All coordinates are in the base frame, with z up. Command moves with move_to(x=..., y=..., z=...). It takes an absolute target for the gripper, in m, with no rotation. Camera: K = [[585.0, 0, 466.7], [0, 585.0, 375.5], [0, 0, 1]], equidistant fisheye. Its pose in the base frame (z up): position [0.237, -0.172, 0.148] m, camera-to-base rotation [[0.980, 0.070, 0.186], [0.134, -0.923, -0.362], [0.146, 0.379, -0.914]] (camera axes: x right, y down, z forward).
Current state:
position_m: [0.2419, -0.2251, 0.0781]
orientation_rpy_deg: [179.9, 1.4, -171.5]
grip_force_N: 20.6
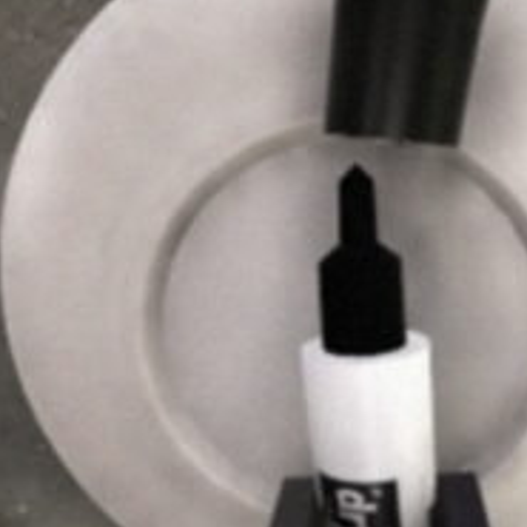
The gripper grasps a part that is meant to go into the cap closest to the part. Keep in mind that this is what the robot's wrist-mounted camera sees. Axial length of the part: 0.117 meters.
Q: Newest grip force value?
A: 20.6 N
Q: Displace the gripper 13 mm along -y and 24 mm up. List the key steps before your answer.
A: Now at [0.2419, -0.2251, 0.0781]
Move by [0.0000, -0.0130, 0.0240]
x: 0.2419 + 0.0000 = 0.2419
y: -0.2251 - 0.0130 = -0.2381
z: 0.0781 + 0.0240 = 0.1021
=> move_to(x=0.2419, y=-0.2381, z=0.1021)
